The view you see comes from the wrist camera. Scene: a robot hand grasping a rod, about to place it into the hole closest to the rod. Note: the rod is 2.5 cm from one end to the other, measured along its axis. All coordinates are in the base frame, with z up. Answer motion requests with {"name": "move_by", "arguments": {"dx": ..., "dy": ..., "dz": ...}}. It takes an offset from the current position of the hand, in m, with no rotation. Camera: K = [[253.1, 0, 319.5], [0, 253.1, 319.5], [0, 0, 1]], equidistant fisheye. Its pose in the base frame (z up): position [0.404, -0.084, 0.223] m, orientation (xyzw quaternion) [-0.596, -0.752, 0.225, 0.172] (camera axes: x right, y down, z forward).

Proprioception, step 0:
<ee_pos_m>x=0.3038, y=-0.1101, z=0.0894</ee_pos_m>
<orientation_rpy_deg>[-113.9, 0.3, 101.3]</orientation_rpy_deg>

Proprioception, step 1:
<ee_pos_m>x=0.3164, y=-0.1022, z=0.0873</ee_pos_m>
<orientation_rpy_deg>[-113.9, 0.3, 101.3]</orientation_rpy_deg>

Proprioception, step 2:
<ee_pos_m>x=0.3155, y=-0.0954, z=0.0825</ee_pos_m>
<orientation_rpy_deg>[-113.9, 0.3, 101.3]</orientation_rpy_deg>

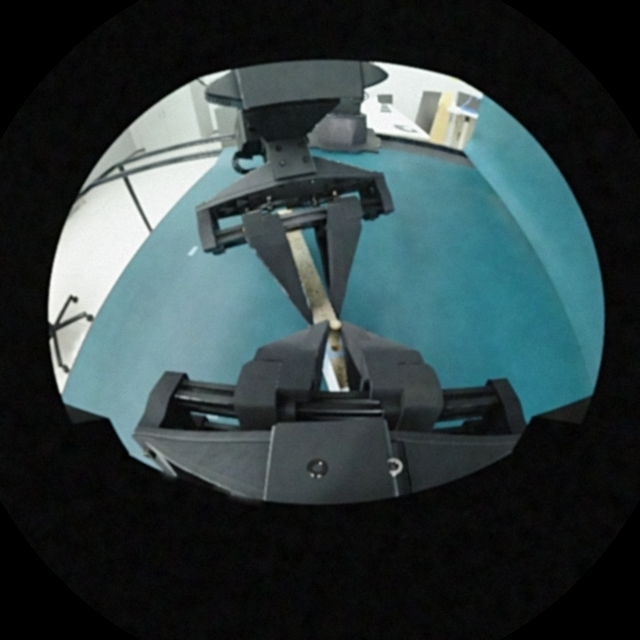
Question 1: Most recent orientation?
[-113.9, 0.3, 101.3]

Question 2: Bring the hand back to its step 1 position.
{"name": "move_by", "arguments": {"dx": 0.0009, "dy": -0.0068, "dz": 0.0048}}

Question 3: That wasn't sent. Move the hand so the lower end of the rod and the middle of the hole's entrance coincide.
{"name": "move_by", "arguments": {"dx": 0.0005, "dy": 0.0018, "dz": -0.0057}}
